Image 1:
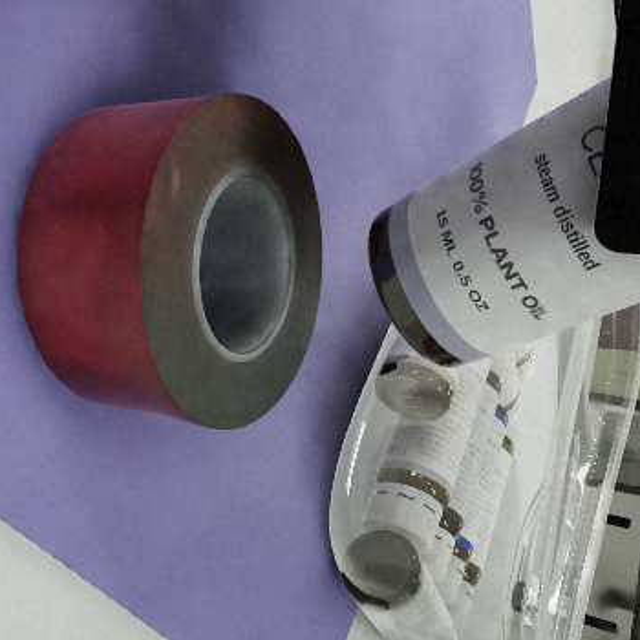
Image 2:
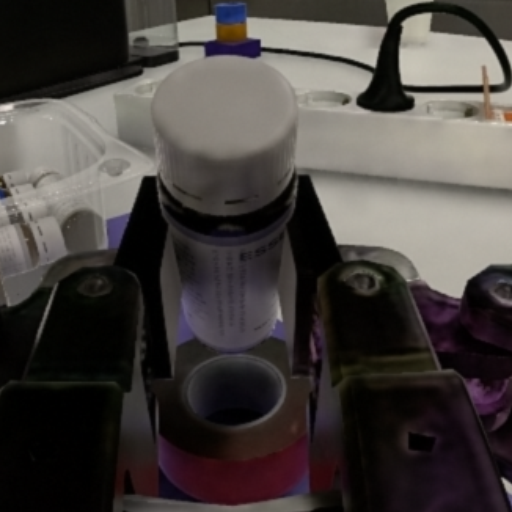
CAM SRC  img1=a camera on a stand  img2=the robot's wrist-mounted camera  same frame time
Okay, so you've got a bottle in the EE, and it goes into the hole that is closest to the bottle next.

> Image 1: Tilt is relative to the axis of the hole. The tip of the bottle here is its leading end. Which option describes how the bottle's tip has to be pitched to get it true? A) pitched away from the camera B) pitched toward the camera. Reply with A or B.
B
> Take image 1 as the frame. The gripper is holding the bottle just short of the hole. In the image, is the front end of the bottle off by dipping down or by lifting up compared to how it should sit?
down
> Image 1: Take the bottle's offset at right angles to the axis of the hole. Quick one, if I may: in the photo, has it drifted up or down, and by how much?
Down, 2.3 mm
